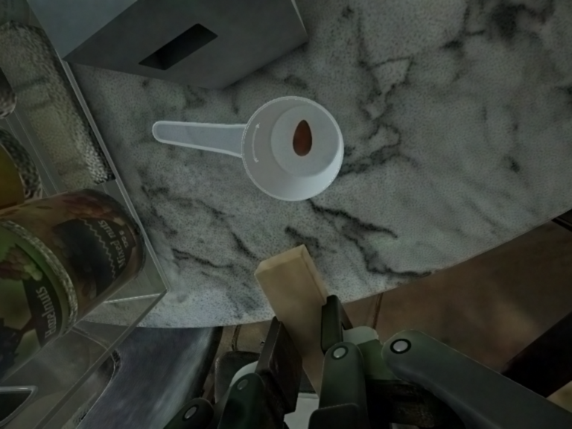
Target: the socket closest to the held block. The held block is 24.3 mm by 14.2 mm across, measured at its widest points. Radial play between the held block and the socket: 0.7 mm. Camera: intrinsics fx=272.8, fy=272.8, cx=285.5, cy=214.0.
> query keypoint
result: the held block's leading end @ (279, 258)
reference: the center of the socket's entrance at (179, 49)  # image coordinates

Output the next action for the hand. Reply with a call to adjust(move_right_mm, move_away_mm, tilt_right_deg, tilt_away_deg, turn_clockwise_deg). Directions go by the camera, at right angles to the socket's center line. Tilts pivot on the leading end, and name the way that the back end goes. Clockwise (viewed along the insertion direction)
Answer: adjust(0.2, -10.2, -1, 6, -6)
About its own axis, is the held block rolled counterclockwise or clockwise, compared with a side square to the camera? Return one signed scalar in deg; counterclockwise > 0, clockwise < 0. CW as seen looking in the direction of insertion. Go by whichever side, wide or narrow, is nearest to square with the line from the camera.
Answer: 18.1
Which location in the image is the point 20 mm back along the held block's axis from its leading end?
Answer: (297, 294)
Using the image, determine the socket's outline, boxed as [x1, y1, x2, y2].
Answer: [137, 22, 218, 70]
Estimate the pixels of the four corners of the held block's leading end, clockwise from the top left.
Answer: (260, 261), (304, 243), (301, 253), (252, 273)
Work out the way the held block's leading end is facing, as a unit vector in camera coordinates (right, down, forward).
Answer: [-0.43, -0.89, -0.14]
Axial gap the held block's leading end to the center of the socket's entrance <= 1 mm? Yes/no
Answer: no
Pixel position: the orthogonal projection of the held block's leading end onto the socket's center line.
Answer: (283, 265)
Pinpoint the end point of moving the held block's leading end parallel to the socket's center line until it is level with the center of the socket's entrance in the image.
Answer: (184, 60)
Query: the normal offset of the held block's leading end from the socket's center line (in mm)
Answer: 10
